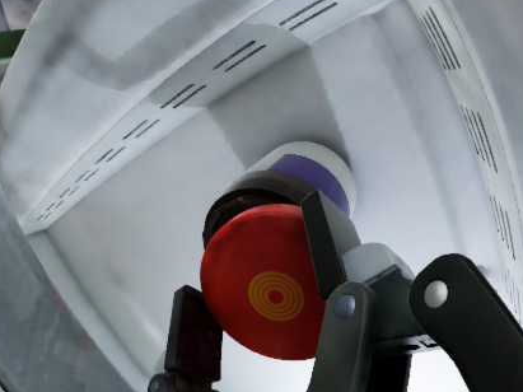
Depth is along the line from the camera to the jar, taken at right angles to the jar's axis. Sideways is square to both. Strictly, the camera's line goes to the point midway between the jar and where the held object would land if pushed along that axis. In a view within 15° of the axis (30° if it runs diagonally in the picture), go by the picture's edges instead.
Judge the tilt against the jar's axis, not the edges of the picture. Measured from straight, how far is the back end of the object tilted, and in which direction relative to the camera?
10°, toward the camera
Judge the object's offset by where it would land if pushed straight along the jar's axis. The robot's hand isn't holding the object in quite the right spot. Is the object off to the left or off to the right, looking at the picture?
It's off to the right.
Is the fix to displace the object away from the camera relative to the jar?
Yes
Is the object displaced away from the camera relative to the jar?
No
